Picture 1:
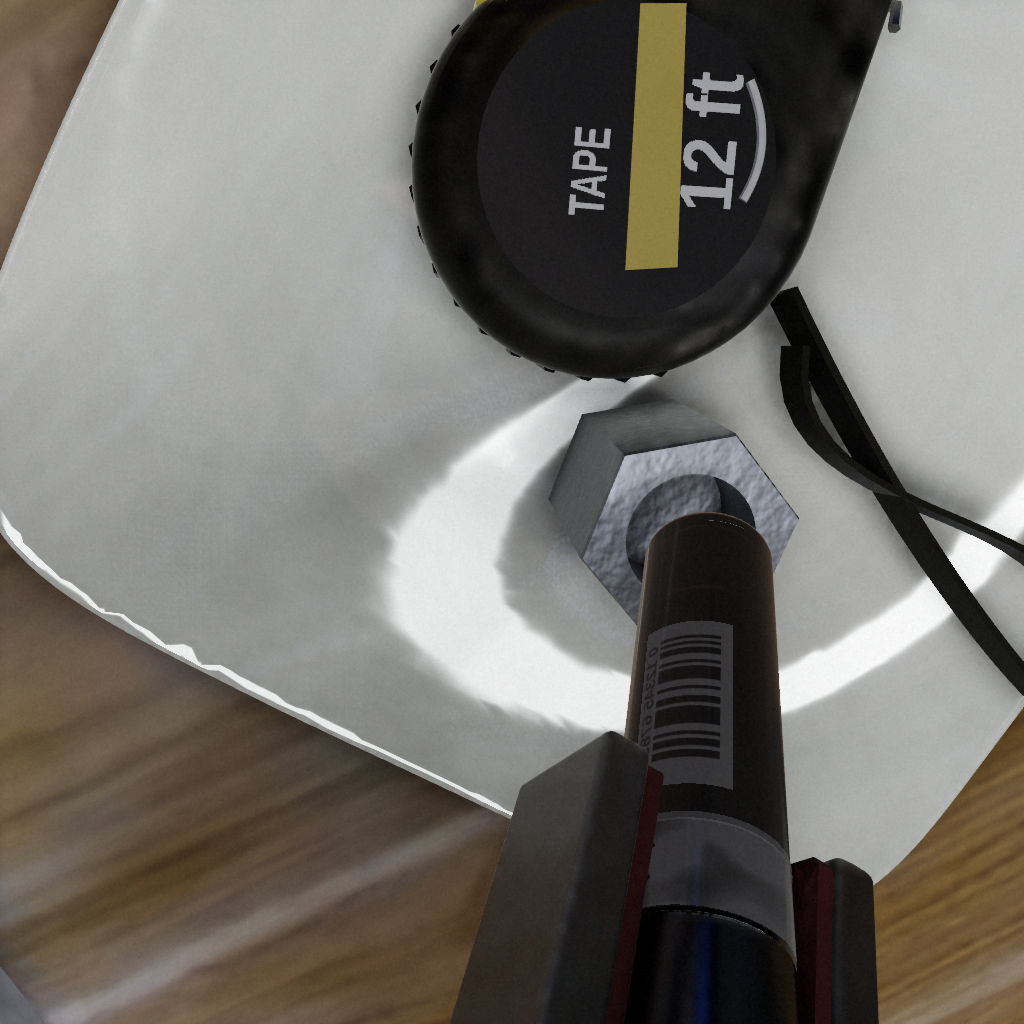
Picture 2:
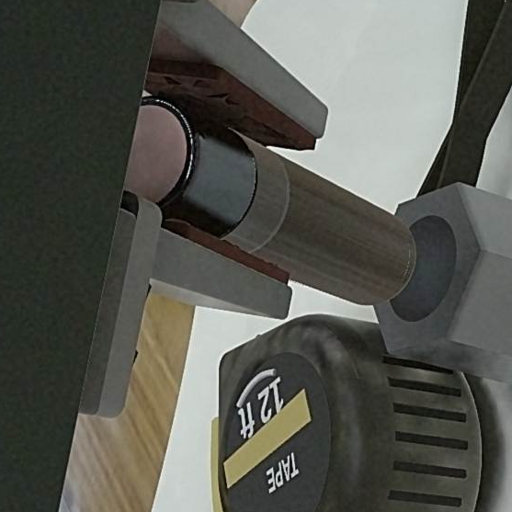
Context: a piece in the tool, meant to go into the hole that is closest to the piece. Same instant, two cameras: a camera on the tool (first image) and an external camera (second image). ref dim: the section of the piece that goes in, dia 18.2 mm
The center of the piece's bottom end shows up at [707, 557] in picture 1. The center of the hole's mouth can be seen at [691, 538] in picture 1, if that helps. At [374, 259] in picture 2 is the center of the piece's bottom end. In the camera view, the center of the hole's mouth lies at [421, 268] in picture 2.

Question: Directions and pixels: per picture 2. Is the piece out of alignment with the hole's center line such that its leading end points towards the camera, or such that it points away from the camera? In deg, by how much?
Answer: Away, 28°
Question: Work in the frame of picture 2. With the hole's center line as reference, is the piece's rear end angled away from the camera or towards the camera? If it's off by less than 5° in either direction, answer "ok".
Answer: Towards
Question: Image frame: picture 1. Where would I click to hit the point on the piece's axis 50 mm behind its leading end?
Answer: [698, 865]
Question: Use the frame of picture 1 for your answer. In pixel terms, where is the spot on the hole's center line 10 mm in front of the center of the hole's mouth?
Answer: [710, 558]
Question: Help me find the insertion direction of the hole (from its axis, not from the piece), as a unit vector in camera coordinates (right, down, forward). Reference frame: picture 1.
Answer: [-0.09, -0.26, 0.96]
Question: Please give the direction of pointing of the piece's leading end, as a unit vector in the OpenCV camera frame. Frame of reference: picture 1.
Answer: [0.18, -0.61, 0.77]
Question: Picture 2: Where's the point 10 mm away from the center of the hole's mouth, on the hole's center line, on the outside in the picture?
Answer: [379, 256]
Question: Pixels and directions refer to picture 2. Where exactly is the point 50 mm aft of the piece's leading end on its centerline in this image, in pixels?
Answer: [238, 199]
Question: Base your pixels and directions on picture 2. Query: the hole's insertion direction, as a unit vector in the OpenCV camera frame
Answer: [0.83, 0.19, 0.52]
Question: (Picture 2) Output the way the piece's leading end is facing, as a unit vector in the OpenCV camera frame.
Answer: [0.49, 0.12, 0.86]
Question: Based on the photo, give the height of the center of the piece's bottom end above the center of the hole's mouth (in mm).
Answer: 11.0 mm
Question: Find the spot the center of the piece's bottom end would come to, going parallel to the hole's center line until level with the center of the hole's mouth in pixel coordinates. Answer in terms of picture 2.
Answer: [420, 272]
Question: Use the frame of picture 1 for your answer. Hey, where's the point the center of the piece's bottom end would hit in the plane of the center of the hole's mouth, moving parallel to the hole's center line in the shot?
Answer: [687, 536]
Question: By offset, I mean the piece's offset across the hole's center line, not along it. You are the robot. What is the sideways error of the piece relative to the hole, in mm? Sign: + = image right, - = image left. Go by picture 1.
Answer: -0.6 mm
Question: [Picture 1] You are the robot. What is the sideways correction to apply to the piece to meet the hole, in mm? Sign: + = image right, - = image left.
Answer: +0.6 mm
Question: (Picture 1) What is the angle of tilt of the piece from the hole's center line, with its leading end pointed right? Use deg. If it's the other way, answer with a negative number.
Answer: 15
